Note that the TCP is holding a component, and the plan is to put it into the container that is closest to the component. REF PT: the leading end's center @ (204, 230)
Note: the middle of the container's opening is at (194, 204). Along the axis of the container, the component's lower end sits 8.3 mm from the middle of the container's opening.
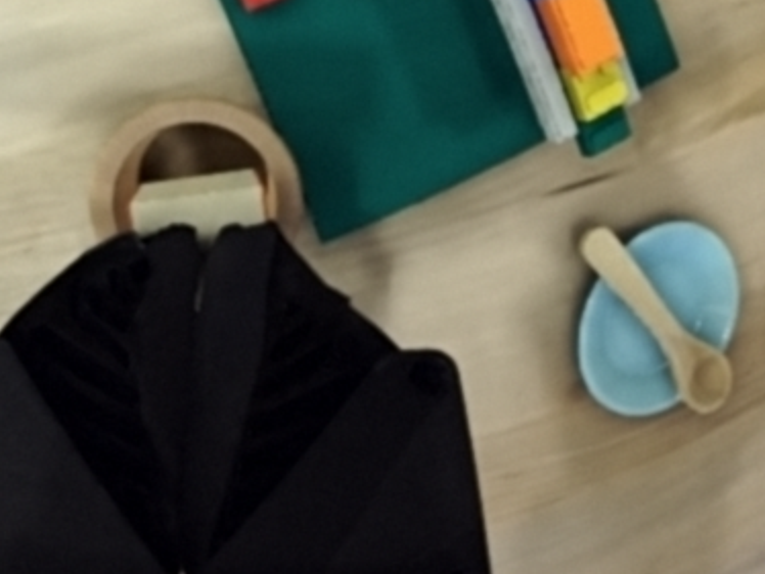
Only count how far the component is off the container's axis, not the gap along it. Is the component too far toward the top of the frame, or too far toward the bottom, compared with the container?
Too far toward the bottom
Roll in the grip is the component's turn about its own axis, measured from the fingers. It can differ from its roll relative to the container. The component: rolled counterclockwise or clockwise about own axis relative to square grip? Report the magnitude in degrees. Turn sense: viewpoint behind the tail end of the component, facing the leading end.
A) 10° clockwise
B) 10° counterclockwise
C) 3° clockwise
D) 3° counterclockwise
B
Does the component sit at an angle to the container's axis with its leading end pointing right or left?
left
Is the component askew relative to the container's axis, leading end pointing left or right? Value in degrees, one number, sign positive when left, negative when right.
2
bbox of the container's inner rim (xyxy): [113, 122, 276, 282]
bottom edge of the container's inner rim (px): (194, 283)
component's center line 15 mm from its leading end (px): (204, 244)
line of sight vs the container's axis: 9°
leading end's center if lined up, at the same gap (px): (192, 208)
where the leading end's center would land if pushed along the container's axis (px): (206, 225)
